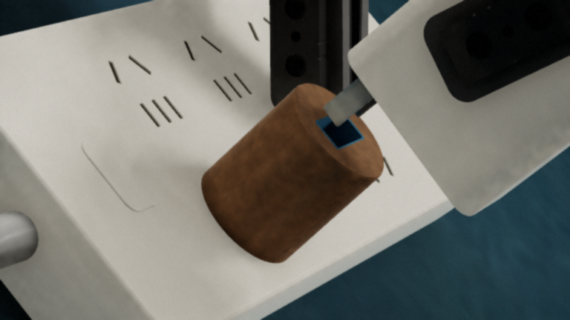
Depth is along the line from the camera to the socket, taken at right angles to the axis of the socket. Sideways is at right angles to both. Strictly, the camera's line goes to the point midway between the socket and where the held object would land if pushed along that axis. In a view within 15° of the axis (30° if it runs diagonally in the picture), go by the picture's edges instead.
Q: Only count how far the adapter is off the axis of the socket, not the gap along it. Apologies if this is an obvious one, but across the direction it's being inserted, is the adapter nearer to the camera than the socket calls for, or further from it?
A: nearer
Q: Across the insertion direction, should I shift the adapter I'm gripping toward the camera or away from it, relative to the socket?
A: I should shift it away from the camera.
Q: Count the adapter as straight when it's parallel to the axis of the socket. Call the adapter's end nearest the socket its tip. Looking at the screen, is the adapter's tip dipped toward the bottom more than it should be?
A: No
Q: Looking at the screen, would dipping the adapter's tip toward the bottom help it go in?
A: Yes
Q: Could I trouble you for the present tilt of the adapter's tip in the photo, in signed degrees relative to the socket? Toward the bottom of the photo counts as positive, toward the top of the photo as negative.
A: -3°
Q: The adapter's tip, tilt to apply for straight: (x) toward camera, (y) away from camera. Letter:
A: x
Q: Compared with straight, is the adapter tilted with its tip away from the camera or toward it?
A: It's tilted with its tip away from the camera.
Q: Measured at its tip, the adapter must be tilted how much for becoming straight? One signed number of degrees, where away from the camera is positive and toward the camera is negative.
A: -3°
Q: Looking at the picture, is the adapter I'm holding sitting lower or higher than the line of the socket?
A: higher
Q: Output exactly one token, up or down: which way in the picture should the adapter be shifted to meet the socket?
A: down
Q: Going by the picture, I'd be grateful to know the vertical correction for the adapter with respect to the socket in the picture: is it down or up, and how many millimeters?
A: Down, 3.1 mm
